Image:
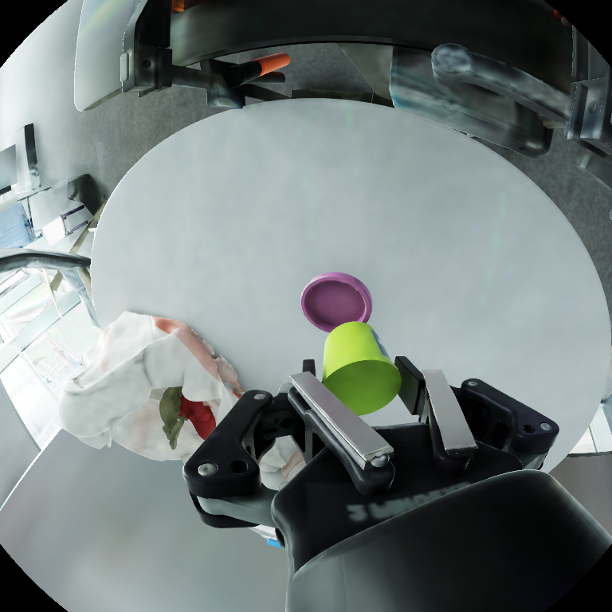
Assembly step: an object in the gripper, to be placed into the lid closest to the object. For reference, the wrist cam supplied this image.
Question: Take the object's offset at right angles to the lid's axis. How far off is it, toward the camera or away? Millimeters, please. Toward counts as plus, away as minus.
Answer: -18.1 mm
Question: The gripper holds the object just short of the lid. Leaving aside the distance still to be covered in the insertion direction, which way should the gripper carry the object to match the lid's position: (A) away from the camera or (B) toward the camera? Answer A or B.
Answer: B
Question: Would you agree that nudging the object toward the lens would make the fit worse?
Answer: No
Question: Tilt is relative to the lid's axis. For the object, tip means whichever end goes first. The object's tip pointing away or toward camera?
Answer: away
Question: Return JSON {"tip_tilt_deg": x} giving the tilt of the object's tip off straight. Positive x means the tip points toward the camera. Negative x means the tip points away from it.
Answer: {"tip_tilt_deg": -11.5}
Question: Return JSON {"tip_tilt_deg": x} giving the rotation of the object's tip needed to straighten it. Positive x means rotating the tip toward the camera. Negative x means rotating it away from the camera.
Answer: {"tip_tilt_deg": 11.5}
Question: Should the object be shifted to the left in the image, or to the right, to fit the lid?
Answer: It should be shifted to the left.
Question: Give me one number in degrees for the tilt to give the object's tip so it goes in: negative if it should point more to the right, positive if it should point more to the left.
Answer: -17.7°
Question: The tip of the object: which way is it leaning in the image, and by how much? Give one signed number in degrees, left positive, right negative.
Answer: 17.7°
